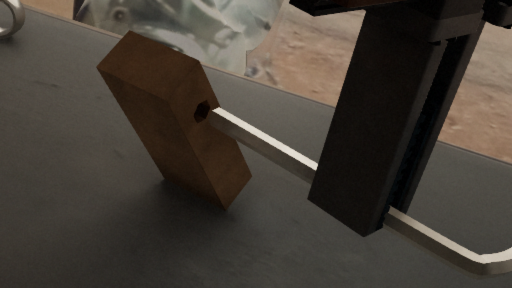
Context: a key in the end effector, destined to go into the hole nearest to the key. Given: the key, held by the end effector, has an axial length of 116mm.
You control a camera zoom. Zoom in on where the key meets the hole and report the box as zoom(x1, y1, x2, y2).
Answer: zoom(180, 70, 290, 180)
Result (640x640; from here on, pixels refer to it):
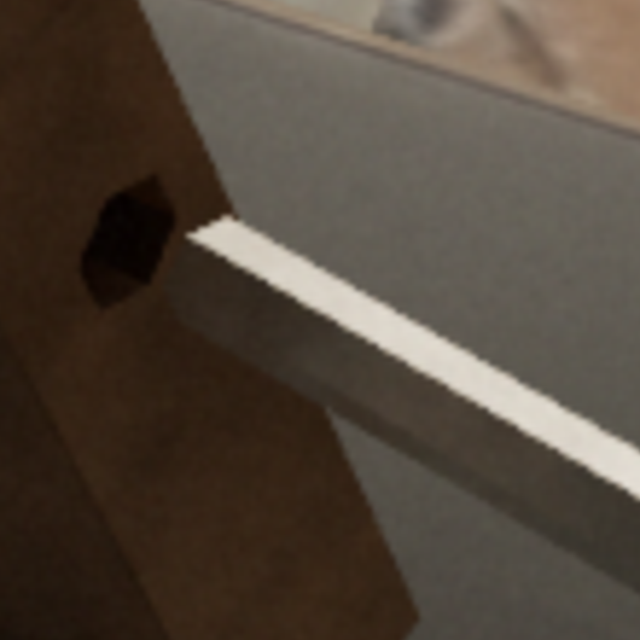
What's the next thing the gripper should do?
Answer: Swing the key's tail end 4 degrees up in the image, pivoting on its leading end. Then guide it straight in.
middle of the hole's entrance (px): (128, 242)
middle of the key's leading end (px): (203, 269)
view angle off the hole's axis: 56 degrees
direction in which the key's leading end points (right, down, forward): [-0.73, -0.43, 0.52]
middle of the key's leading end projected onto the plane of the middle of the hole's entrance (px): (134, 236)
